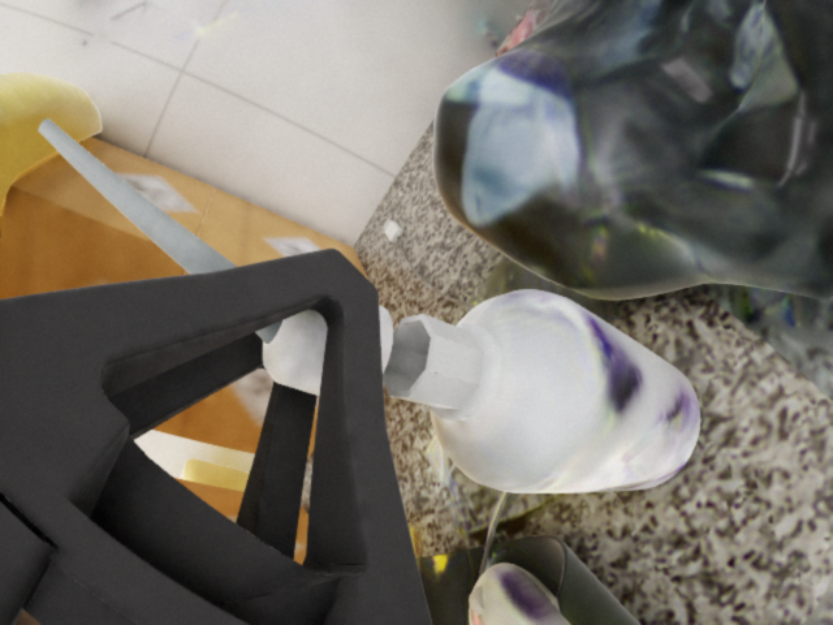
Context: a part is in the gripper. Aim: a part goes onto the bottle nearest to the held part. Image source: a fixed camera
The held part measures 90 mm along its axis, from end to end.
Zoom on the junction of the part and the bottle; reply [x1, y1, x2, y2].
[90, 140, 550, 600]
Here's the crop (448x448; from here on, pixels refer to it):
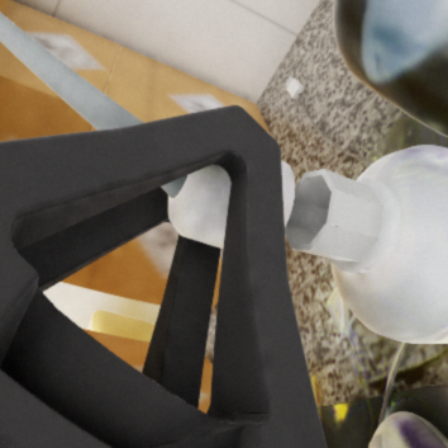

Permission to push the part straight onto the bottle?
Not yet. Tilt the part's back end 3° down in the image and 3° farther from the camera, pivoting on its leading end. Shift the part 2.7 mm up in the image and 11.8 mm closer to the camera. Then slide it straight on.
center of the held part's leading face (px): (263, 207)
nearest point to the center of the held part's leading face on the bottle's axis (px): (289, 204)
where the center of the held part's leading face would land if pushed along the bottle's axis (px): (279, 212)
